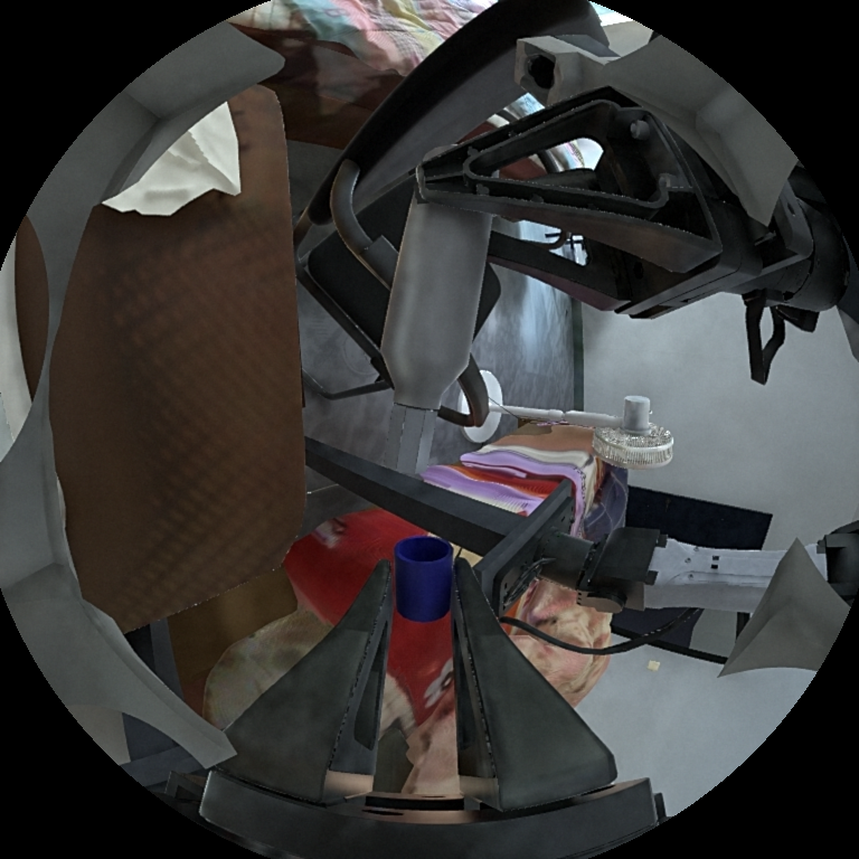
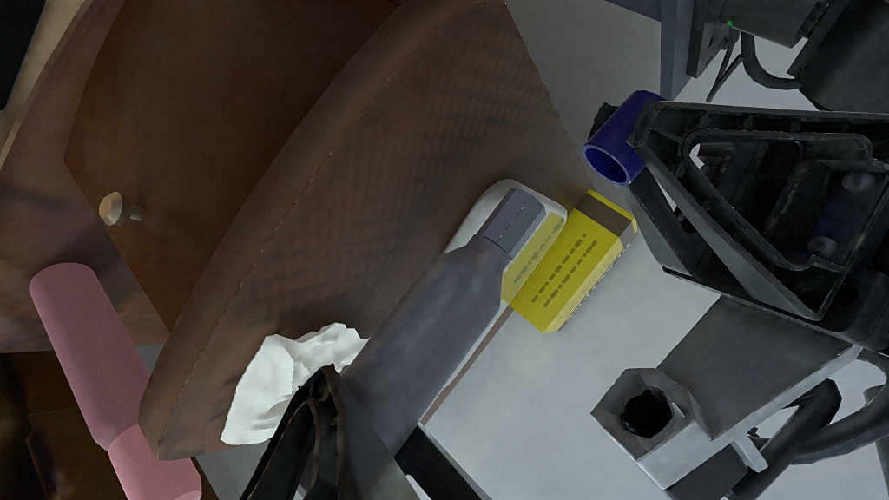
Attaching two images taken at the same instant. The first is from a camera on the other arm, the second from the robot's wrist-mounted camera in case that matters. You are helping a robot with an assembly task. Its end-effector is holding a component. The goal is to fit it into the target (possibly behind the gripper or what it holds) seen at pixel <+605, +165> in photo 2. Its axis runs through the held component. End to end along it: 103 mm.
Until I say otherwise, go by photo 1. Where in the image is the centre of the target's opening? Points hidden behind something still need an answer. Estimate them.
[424, 548]
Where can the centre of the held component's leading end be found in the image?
[405, 466]
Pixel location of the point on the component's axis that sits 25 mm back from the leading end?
[419, 383]
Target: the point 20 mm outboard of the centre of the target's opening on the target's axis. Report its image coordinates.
[425, 485]
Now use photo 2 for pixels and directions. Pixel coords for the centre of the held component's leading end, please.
[528, 201]
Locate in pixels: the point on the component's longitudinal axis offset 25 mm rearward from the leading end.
[480, 264]
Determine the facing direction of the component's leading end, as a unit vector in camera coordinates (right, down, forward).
[0.60, -0.79, 0.14]
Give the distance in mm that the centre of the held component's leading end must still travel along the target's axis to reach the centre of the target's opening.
23.5 mm
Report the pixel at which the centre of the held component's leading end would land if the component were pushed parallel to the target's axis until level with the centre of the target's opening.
[578, 146]
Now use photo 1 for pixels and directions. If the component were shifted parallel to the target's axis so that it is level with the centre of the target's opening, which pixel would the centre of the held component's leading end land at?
[405, 536]
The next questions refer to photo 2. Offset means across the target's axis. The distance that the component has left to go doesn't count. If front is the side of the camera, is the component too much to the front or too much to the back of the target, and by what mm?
Too much to the back, 2.0 mm.
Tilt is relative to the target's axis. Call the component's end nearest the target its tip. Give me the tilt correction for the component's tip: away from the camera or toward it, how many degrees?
Toward the camera, 7°
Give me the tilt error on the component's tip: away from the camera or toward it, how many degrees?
Away from the camera, 7°
